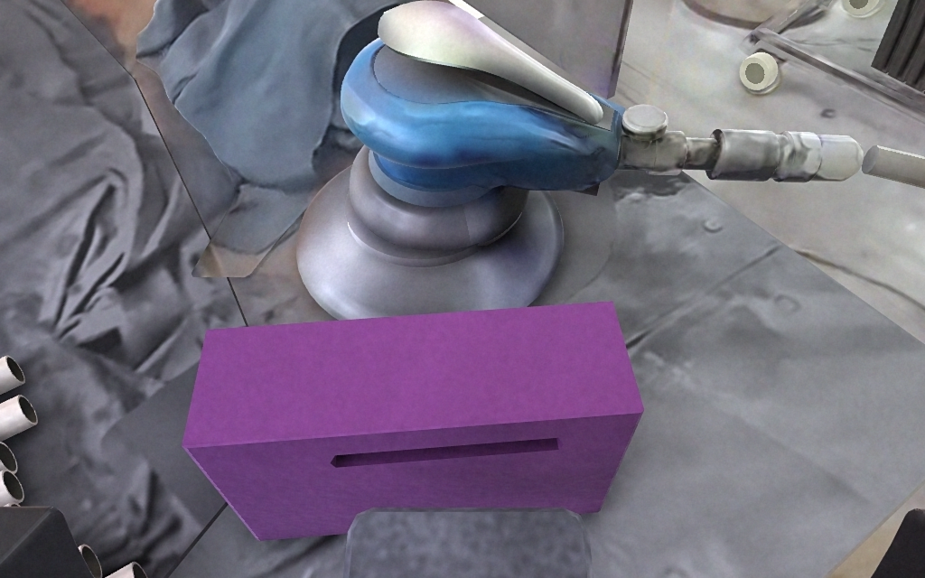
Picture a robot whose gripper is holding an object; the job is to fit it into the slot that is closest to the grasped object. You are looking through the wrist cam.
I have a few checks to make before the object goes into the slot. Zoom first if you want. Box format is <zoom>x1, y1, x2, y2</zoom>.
<zoom>90, 108, 560, 578</zoom>
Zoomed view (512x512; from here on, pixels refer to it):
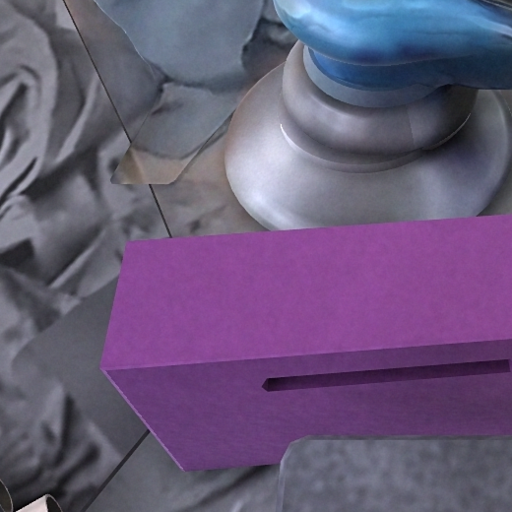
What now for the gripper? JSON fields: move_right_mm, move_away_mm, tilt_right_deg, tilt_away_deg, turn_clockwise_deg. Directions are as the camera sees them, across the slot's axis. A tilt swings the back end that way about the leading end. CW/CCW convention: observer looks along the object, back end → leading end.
{"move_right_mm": -4.1, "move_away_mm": -2.0, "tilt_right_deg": 5, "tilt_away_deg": -3, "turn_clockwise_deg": 0}
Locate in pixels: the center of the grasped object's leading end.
[411, 434]
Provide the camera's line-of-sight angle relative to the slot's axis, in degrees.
65.3
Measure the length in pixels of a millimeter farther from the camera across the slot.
1.8
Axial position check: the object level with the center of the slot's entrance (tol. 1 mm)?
No
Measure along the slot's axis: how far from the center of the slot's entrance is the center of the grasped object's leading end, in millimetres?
14.3 mm
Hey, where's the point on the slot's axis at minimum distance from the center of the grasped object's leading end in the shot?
[393, 433]
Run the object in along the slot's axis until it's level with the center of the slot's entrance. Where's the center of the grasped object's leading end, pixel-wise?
[406, 377]
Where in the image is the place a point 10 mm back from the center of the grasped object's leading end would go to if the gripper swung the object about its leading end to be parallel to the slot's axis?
[415, 478]
